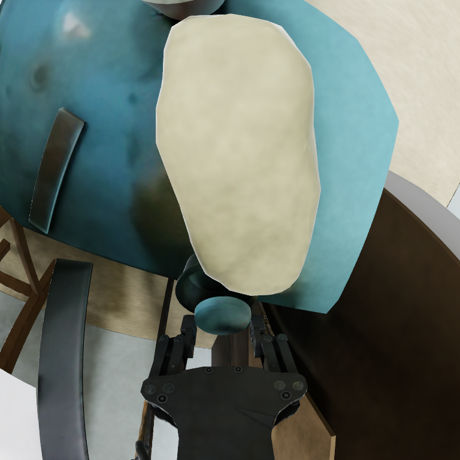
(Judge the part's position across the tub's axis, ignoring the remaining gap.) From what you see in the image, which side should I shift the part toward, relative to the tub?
The left
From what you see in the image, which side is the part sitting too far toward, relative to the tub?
The right
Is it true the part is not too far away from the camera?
Yes
